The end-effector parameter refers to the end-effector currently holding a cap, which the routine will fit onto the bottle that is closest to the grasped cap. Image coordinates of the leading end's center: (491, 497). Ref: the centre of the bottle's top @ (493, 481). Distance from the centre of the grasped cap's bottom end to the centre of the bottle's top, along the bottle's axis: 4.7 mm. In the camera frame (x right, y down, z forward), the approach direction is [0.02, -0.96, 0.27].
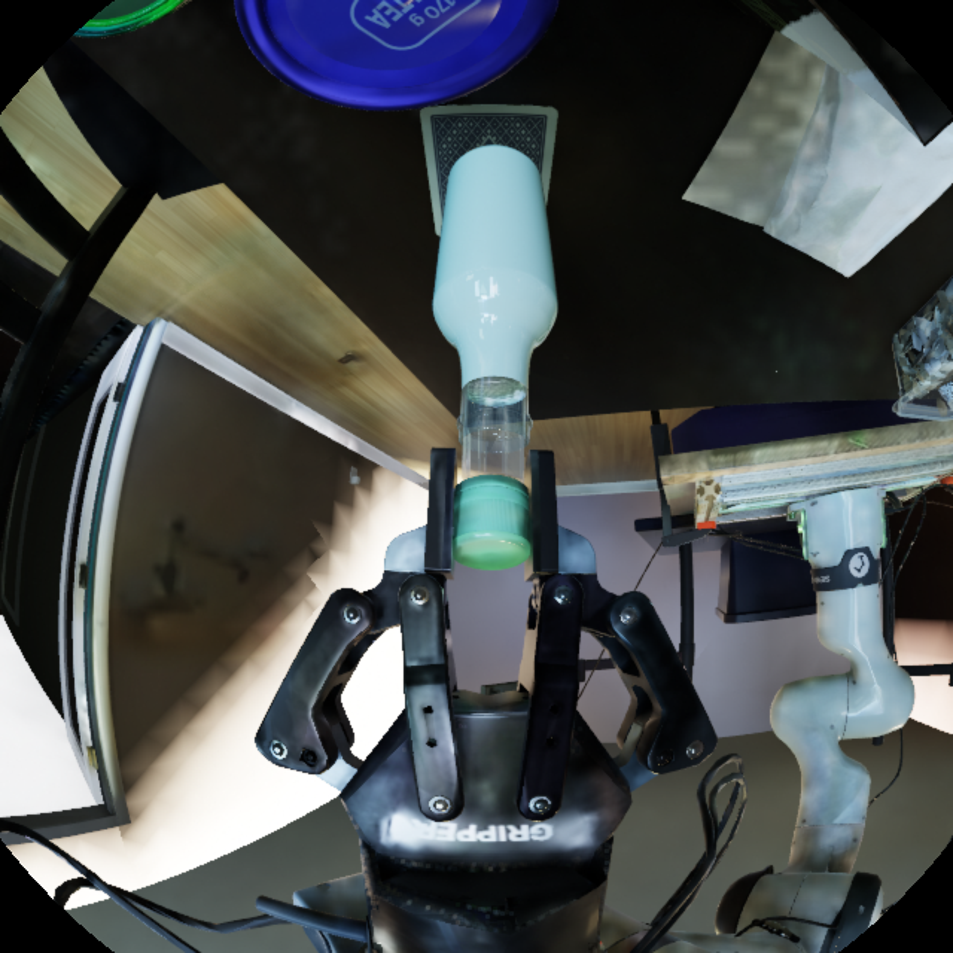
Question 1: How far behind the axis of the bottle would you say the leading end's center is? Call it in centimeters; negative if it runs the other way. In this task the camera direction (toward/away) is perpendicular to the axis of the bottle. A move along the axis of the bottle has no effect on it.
0.24
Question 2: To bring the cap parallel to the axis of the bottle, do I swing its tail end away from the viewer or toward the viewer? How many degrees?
Away, 20°
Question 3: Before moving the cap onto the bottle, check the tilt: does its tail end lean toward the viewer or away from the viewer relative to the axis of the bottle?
Toward
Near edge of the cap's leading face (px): (491, 473)
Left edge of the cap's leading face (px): (451, 496)
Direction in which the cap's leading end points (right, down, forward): [0.03, -0.81, 0.58]
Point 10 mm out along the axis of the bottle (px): (493, 512)
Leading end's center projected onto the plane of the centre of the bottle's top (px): (491, 483)
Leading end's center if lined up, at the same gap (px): (493, 495)
